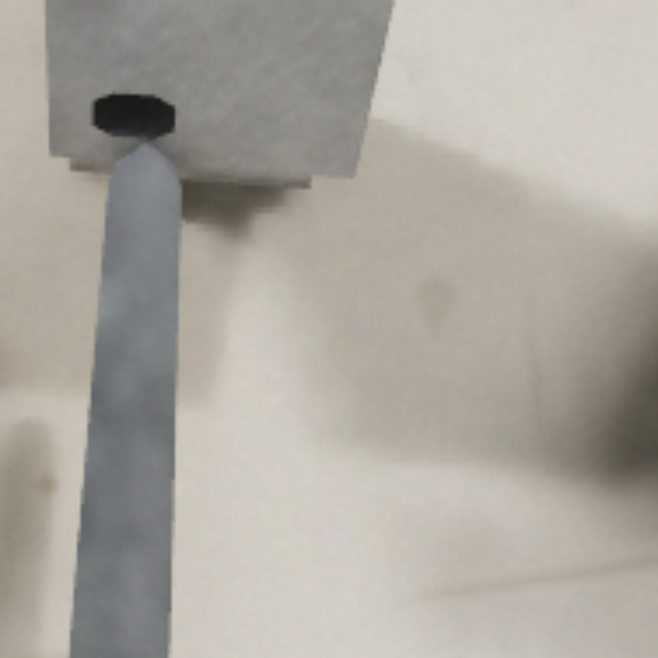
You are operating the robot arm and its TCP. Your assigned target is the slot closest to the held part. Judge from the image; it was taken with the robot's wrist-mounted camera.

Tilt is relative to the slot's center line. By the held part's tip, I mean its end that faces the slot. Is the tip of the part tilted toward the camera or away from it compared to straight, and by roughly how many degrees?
Toward the camera, 12°

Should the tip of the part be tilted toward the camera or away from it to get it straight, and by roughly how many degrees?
Away from the camera, 12°

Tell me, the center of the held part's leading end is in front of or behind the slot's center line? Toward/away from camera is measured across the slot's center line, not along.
behind
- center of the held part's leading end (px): (146, 159)
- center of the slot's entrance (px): (133, 116)
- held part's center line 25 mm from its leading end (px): (138, 307)
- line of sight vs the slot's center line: 24 degrees
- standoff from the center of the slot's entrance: 5 mm
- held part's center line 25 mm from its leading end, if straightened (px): (140, 268)
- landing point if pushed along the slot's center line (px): (147, 139)
